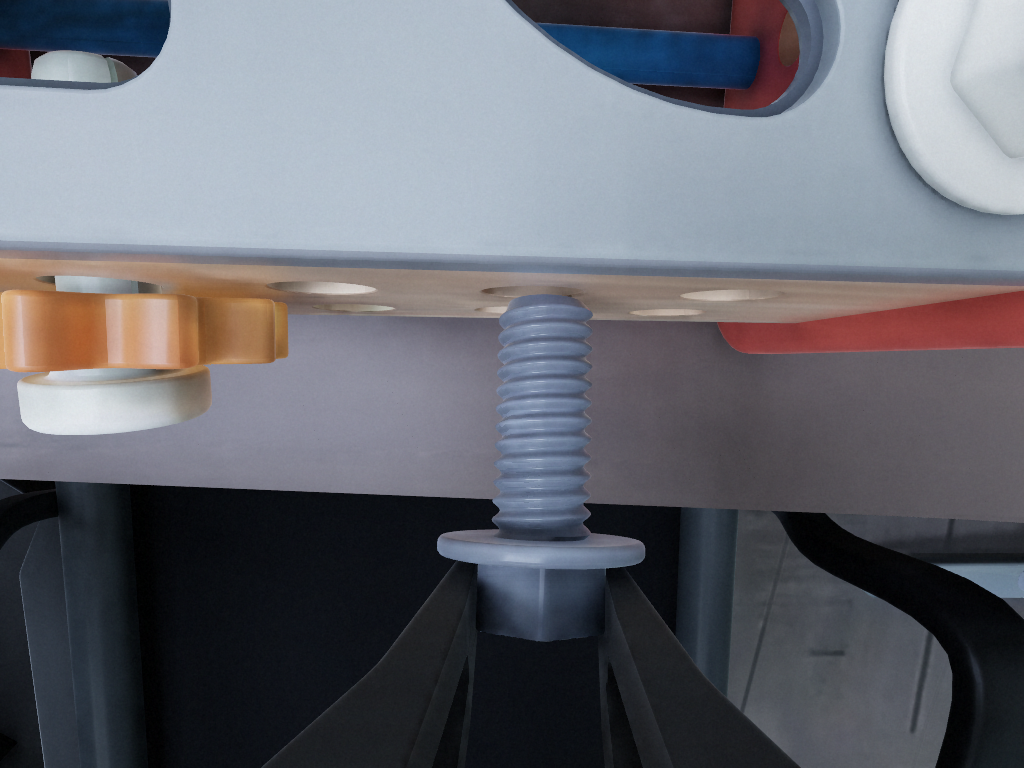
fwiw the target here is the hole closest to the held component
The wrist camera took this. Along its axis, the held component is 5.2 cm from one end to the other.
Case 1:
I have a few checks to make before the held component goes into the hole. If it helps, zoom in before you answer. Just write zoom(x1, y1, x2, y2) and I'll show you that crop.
zoom(300, 240, 810, 750)
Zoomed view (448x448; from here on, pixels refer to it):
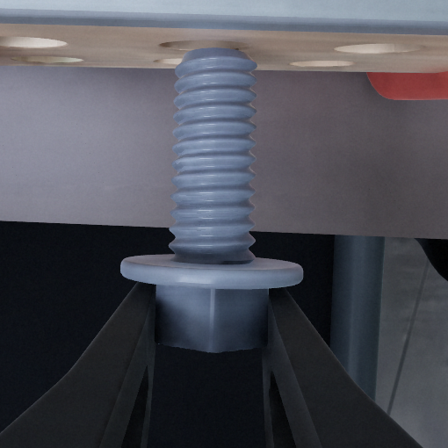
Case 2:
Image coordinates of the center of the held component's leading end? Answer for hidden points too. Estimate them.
(218, 56)
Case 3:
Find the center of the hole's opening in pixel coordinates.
(204, 45)
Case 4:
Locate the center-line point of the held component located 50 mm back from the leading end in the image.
(212, 326)
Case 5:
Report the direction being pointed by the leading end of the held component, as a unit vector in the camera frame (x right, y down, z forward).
[0.03, -0.99, 0.15]
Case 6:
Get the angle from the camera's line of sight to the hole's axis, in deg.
83°
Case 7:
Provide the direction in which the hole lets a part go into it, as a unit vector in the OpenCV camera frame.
[0.01, -1.00, -0.02]
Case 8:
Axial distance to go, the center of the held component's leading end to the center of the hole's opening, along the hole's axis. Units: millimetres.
2.2 mm
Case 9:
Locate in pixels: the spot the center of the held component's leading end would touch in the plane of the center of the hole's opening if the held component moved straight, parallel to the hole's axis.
(218, 45)
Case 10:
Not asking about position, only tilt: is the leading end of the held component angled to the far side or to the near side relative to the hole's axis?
Far side
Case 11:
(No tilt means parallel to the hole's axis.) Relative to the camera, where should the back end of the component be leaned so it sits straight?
Away from the camera
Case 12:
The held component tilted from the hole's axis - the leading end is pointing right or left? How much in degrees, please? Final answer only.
Right, 1°
